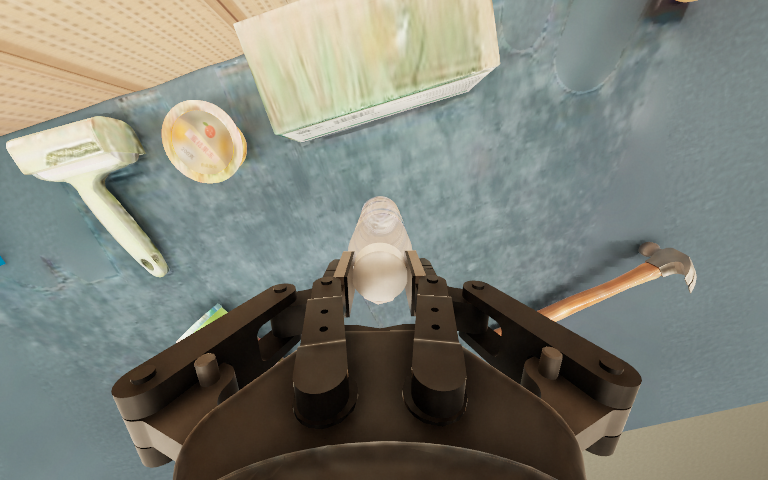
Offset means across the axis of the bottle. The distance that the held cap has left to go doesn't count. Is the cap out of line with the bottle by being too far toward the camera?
Yes
